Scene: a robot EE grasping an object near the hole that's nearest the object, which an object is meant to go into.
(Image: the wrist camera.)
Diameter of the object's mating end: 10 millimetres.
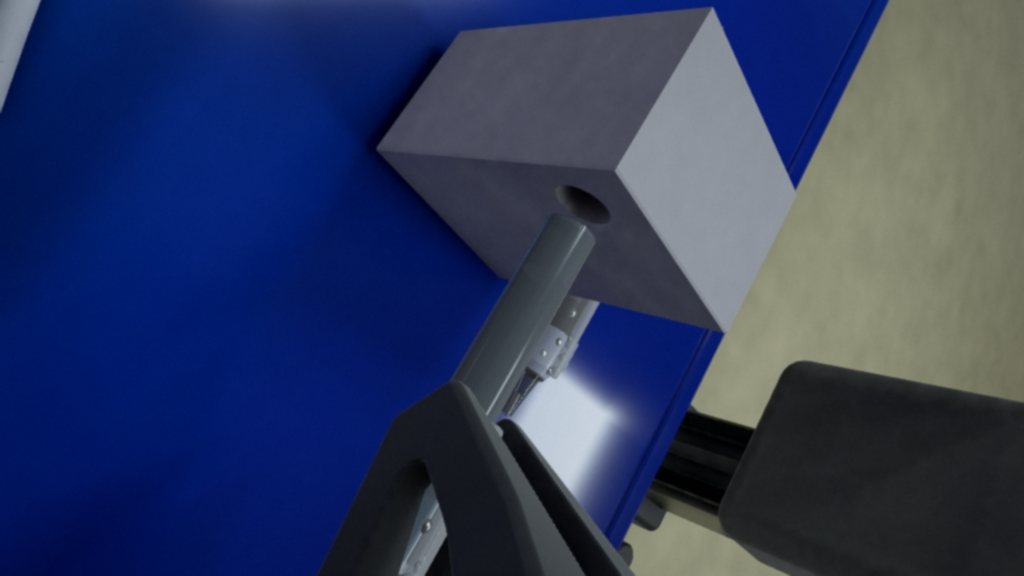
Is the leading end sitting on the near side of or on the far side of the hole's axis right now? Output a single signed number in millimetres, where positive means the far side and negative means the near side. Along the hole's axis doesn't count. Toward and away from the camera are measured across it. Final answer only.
-1.5
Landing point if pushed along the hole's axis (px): (587, 203)
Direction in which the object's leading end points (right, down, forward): [0.49, -0.83, 0.28]
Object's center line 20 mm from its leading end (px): (518, 320)
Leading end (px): (571, 229)
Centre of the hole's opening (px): (582, 205)
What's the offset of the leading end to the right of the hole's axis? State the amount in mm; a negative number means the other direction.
0.5
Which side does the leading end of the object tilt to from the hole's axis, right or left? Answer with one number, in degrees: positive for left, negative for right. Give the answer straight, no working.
1.0
